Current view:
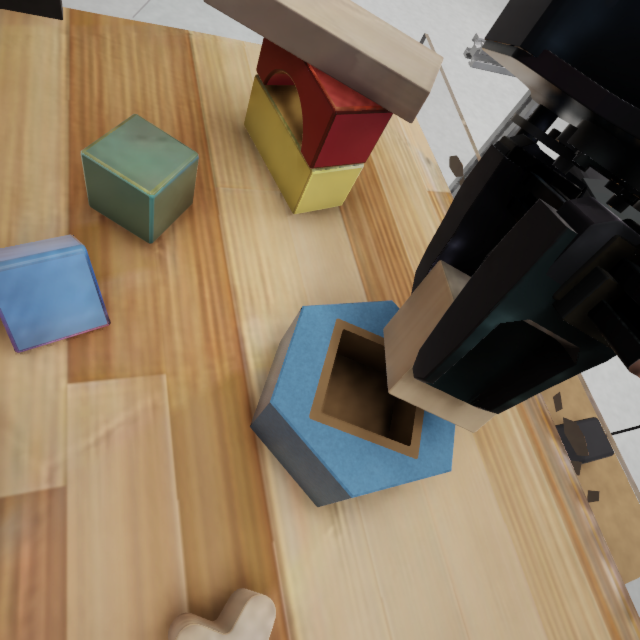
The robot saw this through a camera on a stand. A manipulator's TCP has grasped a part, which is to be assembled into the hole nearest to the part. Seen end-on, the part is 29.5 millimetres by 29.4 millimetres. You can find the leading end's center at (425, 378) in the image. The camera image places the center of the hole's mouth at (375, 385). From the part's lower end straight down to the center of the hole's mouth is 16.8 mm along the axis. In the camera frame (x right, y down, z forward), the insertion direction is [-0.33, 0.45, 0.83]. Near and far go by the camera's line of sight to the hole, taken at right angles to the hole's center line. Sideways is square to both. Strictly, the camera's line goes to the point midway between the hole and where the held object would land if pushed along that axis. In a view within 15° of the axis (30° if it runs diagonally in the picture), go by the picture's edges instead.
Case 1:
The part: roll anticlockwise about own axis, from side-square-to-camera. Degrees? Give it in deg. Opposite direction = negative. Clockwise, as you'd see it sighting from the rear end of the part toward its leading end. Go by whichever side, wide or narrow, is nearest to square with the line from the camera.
33
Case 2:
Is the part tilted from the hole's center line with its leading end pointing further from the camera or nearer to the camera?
nearer
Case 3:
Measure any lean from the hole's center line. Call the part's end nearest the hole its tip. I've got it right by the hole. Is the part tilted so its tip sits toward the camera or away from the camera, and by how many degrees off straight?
Tip toward the camera, 22°
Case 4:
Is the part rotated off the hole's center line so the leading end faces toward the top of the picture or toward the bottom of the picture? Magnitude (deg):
down, 11°
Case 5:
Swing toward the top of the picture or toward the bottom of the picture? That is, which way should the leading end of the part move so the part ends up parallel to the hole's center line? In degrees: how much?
up, 11°
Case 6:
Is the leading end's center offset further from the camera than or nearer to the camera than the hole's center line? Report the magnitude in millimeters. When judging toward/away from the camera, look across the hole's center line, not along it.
further, 5.4 mm
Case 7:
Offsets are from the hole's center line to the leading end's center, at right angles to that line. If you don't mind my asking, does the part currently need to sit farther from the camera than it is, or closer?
closer
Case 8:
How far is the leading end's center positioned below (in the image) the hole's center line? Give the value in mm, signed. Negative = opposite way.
6.9
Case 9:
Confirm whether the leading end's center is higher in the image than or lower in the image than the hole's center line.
lower
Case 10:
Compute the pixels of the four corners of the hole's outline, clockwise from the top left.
(343, 328), (422, 362), (410, 446), (320, 412)
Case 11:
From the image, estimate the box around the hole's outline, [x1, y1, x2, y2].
[320, 328, 422, 446]
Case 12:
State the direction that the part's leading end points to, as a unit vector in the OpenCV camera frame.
[-0.48, 0.70, 0.53]
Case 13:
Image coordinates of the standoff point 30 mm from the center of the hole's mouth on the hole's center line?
(422, 350)
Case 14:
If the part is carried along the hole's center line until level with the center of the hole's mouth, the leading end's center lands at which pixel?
(398, 395)
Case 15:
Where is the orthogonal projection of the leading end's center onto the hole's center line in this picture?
(399, 367)
